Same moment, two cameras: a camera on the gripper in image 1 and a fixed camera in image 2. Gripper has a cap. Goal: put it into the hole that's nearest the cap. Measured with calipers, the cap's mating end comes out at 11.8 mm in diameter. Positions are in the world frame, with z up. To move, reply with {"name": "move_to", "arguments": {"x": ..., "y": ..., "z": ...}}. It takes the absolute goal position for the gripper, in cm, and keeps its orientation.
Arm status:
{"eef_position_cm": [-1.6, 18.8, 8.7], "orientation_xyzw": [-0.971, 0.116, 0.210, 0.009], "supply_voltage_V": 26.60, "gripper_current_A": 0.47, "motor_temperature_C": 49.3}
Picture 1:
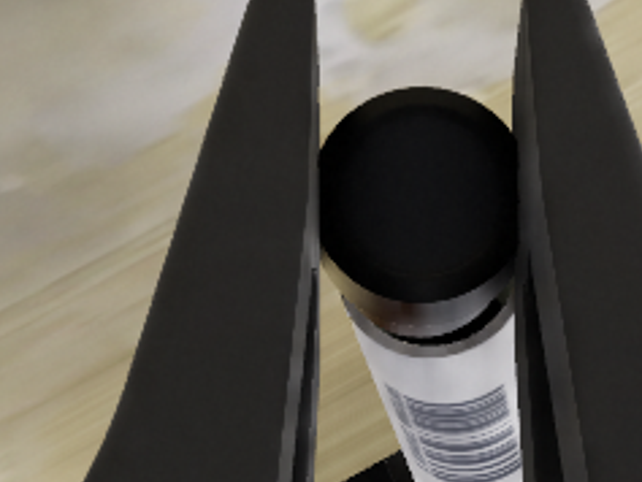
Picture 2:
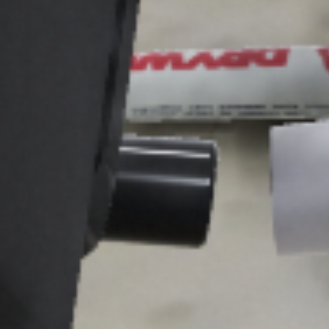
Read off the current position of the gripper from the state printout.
[-1.6, 18.8, 8.7]
